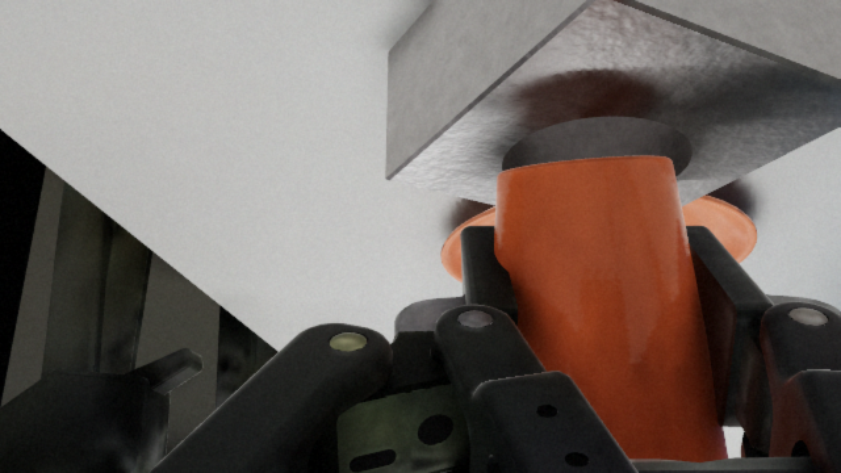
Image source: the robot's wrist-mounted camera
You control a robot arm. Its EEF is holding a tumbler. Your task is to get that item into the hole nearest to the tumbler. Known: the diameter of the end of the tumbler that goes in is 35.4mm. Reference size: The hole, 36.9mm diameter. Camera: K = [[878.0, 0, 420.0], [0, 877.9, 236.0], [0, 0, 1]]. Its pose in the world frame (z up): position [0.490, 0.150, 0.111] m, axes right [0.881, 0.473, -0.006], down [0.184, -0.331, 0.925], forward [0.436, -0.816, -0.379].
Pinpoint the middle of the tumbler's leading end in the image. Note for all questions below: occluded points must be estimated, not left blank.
(582, 165)
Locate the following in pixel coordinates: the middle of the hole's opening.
(595, 163)
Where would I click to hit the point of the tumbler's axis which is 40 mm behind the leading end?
(600, 392)
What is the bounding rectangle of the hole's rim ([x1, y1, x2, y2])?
[502, 116, 692, 202]
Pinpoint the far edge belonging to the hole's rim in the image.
(597, 201)
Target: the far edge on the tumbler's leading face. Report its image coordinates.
(583, 172)
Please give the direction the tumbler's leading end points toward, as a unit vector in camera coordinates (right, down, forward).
[-0.07, -1.00, 0.02]
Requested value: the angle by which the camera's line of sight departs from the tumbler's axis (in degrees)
85.3°
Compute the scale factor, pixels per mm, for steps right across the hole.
5.2
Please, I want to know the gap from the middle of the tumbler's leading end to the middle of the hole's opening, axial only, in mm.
9 mm
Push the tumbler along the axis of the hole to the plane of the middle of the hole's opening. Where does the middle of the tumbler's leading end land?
(579, 120)
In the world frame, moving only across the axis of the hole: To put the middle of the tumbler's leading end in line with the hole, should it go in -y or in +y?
-y
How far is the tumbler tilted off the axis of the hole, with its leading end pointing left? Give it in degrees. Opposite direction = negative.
0.1
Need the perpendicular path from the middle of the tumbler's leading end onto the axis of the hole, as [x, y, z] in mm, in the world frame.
[13.4, -12.2, 0.0]
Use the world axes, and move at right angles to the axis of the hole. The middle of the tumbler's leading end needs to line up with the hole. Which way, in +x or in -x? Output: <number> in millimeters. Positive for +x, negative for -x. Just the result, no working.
13
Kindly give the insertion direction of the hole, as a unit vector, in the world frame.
[0.00, 0.00, -1.00]
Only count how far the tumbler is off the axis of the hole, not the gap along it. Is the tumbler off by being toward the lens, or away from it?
Toward the lens, 18 mm.
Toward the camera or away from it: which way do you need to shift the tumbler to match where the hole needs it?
Away
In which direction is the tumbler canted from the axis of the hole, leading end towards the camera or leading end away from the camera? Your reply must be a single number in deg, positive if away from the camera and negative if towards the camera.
-21.8
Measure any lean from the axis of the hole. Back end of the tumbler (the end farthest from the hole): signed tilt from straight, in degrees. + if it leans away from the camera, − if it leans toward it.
21.8°
